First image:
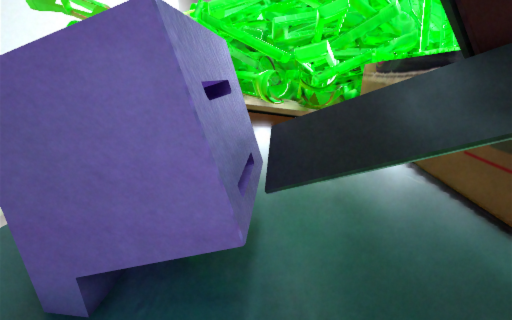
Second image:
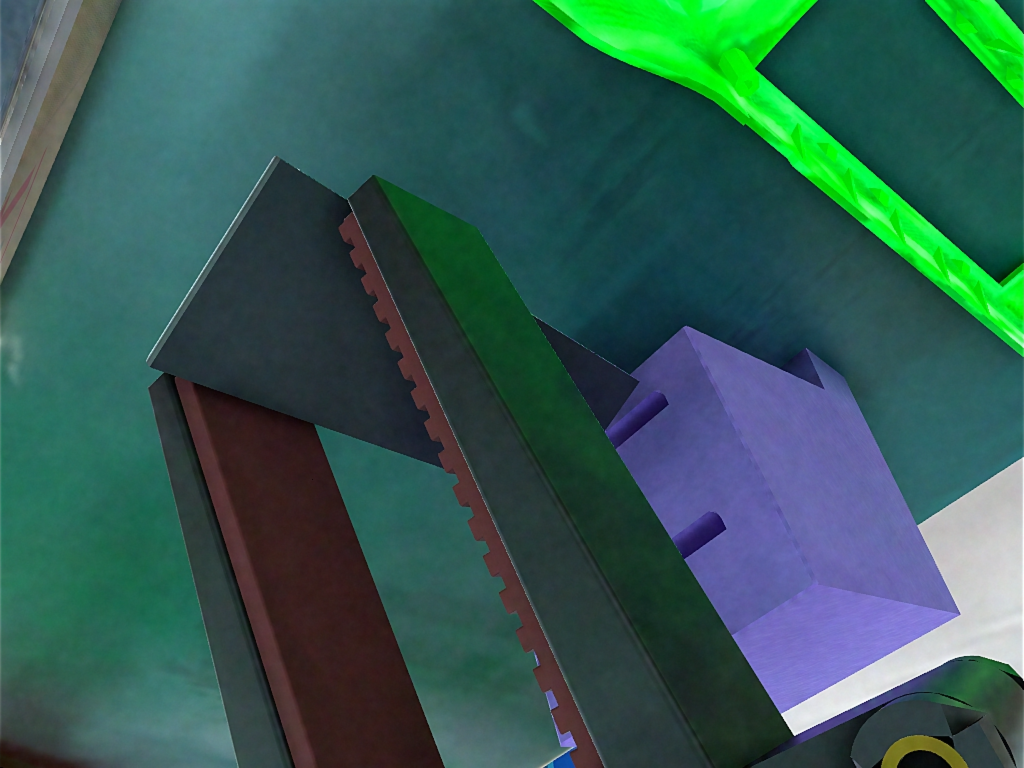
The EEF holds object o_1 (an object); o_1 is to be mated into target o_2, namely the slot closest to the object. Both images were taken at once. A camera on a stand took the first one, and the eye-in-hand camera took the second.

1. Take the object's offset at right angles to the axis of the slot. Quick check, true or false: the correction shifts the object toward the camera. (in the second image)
False
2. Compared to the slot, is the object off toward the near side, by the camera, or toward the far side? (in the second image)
Toward the near side, 4.1 mm.
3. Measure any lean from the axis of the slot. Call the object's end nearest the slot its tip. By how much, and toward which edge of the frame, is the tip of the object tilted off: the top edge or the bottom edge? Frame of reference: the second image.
5° toward the bottom edge
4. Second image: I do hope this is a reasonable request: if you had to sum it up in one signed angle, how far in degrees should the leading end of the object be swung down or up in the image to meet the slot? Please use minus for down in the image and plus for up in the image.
+5°
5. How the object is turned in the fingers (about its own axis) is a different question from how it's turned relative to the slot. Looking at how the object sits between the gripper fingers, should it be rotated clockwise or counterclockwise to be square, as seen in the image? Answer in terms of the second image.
Clockwise
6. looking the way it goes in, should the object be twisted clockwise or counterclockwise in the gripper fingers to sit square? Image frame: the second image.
clockwise
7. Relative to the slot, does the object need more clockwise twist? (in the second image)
Yes.
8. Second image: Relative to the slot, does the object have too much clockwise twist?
No.
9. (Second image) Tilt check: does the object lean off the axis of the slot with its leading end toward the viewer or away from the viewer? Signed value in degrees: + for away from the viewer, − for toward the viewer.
12
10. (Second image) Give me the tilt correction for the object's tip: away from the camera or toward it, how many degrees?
Toward the camera, 12°
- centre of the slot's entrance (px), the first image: x=247, y=171
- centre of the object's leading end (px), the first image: x=270, y=157
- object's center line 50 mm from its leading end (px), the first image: x=447, y=105
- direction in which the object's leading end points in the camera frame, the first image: [-0.88, 0.26, 0.39]
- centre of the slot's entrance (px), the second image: x=609, y=441
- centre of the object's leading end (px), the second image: x=590, y=440
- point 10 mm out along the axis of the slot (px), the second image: x=577, y=431
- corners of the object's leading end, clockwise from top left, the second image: x=630, y=374, x=639, y=381, x=551, y=505, x=542, y=497
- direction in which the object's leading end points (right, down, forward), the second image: [0.58, 0.29, 0.76]
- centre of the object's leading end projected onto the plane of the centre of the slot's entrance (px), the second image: x=621, y=450
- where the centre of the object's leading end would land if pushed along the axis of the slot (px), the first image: x=243, y=163
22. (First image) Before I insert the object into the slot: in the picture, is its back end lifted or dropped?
Lifted
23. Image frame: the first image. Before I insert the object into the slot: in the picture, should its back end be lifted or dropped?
Dropped
